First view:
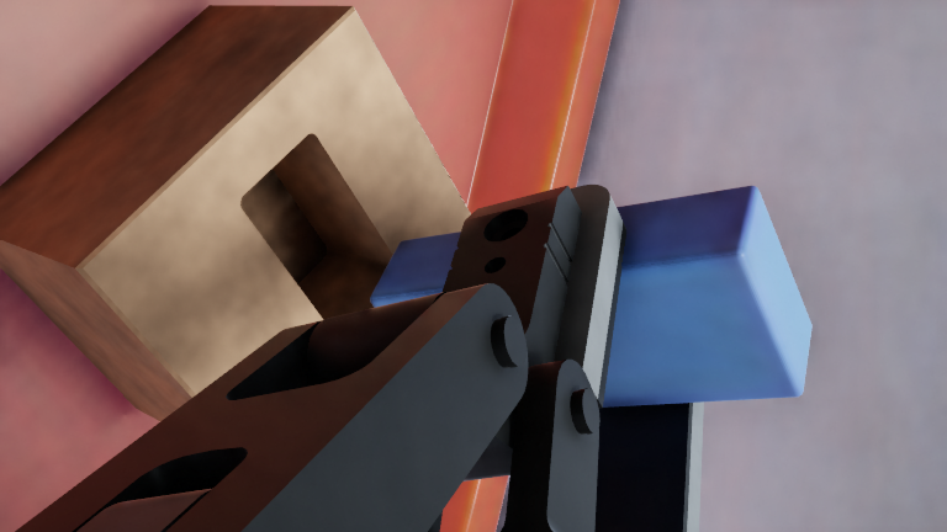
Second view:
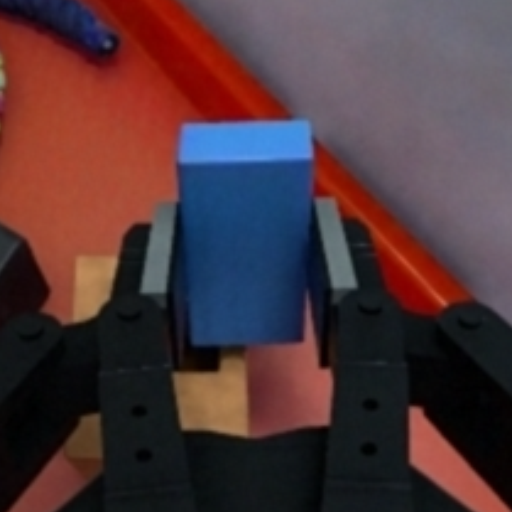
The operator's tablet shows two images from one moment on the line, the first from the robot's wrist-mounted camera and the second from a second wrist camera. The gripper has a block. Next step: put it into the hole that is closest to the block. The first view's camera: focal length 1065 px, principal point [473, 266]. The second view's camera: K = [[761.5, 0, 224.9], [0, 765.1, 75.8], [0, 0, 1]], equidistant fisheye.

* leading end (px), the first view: [424, 330]
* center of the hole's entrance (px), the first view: [326, 238]
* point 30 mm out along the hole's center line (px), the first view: [456, 271]
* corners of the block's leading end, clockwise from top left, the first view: [397, 237], [475, 356], [450, 420], [365, 300]
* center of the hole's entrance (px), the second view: [162, 343]
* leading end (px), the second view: [247, 325]
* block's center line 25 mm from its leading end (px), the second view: [245, 257]
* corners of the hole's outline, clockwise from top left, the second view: [105, 314], [219, 314], [220, 372], [103, 372]
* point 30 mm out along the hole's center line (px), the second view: [155, 302]
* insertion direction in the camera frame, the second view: [-0.02, 0.63, 0.78]
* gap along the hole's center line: 5.9 mm
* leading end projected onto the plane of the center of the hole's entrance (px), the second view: [246, 333]
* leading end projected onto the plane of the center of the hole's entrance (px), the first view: [401, 323]
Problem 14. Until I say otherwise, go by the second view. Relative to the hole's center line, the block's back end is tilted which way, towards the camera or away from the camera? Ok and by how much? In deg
22.0° away
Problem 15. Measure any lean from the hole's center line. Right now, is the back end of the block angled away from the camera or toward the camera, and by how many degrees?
Away from the camera, 22.0 degrees
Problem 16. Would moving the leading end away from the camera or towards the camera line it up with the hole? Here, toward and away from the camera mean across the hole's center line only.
towards
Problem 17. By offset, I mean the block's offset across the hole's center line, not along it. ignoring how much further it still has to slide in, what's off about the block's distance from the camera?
it's too far
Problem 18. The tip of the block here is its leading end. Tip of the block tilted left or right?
Right
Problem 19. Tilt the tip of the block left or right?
Left
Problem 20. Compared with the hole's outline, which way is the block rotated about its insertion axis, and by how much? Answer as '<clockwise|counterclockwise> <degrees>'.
clockwise 1.5
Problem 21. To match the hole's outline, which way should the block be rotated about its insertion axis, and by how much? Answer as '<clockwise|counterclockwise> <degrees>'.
counterclockwise 1.5
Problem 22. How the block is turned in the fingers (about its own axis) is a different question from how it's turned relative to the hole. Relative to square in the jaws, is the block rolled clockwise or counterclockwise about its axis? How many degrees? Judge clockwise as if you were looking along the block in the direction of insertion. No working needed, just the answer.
0.4° clockwise
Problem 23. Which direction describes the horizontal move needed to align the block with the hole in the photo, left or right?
Left
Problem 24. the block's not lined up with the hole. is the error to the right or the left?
to the right
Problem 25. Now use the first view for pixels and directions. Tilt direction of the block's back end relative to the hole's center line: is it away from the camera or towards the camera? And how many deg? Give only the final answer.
9.8° away
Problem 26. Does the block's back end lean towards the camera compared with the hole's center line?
no
